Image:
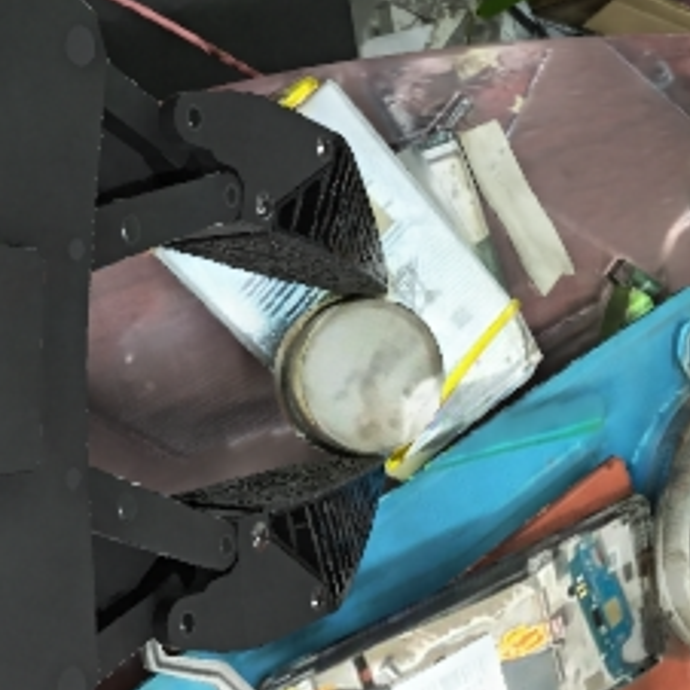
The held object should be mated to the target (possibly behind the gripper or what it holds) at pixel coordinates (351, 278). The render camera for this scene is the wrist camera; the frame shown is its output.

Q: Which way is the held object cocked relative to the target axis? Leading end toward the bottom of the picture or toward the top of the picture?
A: Down
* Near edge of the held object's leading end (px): (275, 360)
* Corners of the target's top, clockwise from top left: (151, 251), (333, 74), (517, 304), (380, 471)
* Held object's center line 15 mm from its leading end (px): (367, 375)
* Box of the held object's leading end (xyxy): [273, 296, 422, 455]
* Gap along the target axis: 12.2 mm
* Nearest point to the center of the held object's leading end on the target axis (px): (368, 280)
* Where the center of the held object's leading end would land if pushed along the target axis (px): (334, 369)
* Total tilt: 10 deg
